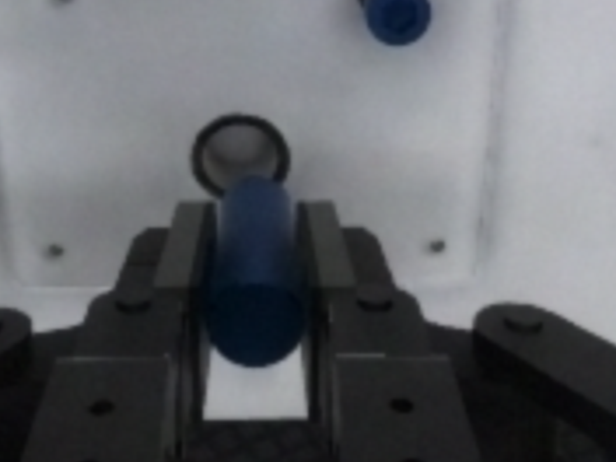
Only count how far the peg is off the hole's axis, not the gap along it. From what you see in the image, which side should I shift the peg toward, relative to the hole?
The left
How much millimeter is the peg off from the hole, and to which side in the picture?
4.1 mm to the right
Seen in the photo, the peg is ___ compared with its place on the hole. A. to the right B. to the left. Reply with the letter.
A
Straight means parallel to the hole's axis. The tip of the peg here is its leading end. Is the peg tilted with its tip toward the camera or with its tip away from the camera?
It's tilted 6° with its tip away from the camera.
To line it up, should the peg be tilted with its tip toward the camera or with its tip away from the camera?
Tilt it 6° with its tip toward the camera.
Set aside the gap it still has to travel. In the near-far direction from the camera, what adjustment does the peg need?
Move it nearer the camera.
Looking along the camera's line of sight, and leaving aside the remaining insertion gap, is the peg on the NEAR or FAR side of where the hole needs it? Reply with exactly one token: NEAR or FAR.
FAR
